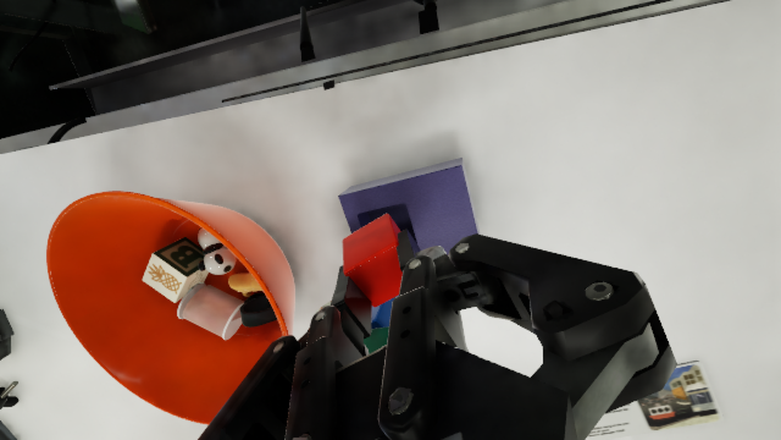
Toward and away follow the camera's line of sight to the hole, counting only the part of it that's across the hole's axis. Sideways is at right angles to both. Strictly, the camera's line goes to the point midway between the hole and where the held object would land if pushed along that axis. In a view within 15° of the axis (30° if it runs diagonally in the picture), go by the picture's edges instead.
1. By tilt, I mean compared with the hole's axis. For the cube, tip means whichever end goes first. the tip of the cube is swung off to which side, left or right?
left
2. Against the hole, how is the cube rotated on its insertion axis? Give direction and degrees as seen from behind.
Anticlockwise 12.4°
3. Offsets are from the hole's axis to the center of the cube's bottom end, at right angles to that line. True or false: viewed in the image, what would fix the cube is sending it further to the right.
True
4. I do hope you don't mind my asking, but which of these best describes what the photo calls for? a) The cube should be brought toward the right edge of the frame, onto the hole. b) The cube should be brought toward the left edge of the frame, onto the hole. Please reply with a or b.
a
